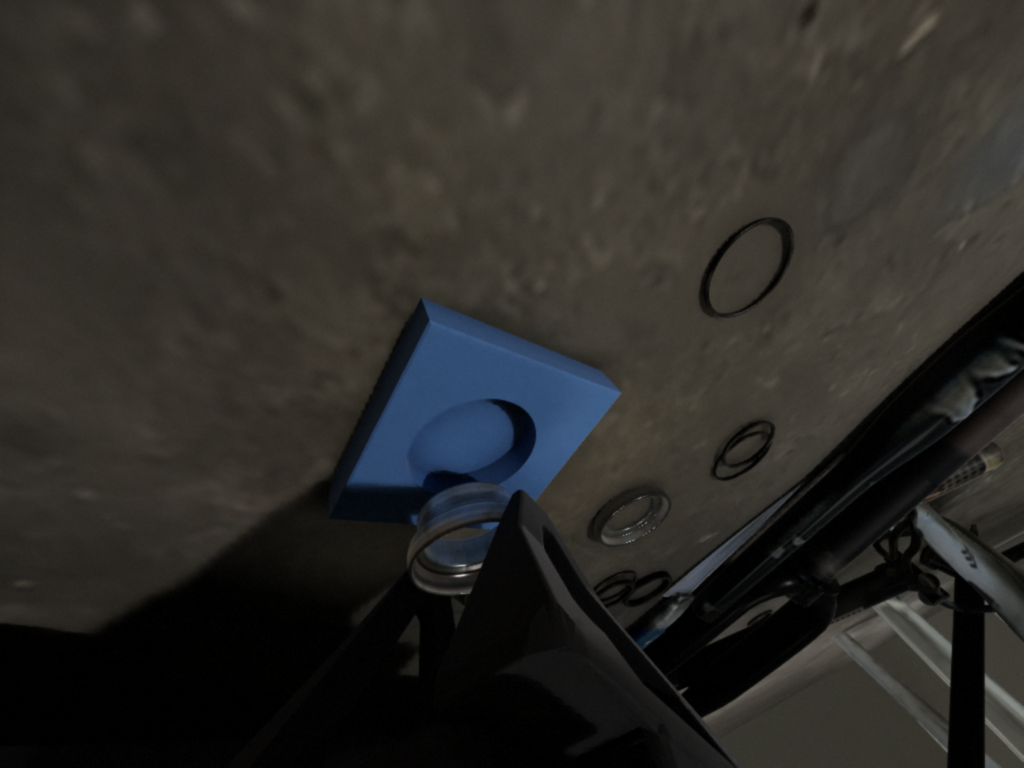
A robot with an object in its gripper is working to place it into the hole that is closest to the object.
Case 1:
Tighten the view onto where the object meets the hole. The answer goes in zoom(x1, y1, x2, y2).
zoom(310, 280, 630, 600)
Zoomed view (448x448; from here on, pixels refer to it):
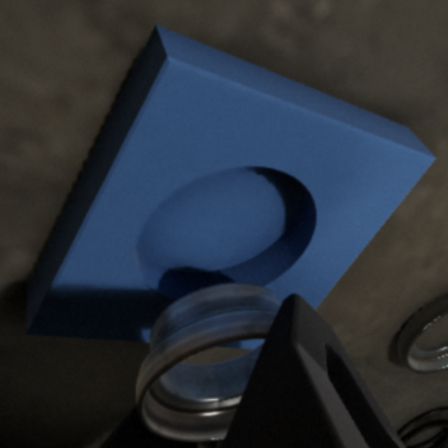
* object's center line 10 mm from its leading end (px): (226, 363)
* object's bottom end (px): (219, 327)
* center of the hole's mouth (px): (230, 240)
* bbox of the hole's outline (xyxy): [135, 166, 316, 302]

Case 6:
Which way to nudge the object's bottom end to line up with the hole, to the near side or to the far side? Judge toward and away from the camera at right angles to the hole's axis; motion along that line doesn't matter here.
near side

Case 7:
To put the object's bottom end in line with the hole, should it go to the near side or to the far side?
near side

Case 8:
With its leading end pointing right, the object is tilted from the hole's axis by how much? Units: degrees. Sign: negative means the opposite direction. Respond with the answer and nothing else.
4

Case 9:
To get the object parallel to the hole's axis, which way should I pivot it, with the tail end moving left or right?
right
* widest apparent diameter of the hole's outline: 189 px
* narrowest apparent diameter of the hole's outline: 126 px
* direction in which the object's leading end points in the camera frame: [-0.26, -0.59, 0.76]
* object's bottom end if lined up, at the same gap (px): (240, 267)
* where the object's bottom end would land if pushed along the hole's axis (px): (211, 298)

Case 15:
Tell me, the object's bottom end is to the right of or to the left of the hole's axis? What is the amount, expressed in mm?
8.9 mm left
